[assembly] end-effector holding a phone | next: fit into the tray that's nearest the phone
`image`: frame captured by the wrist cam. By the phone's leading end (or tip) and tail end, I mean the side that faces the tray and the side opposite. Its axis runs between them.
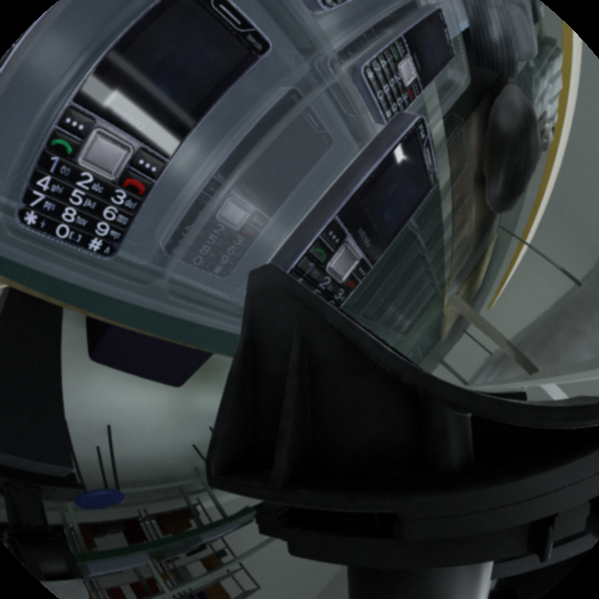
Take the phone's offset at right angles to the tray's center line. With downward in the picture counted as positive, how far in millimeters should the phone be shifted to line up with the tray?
+12 mm
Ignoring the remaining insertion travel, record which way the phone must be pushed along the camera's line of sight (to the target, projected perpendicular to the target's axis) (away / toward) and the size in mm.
Toward, 3 mm
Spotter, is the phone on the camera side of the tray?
No
